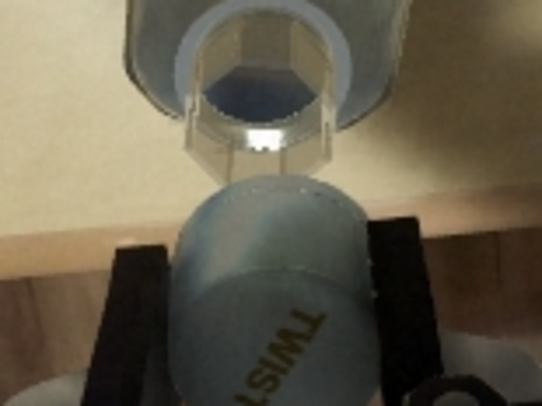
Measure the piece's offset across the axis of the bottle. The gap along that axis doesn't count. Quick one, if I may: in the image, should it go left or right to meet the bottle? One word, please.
left
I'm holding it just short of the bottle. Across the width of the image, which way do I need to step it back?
To the left.
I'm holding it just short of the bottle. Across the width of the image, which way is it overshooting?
To the right.
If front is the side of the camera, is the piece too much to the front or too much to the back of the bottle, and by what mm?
Too much to the back, 10.3 mm.
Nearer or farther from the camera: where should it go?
nearer
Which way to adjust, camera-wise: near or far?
Near.
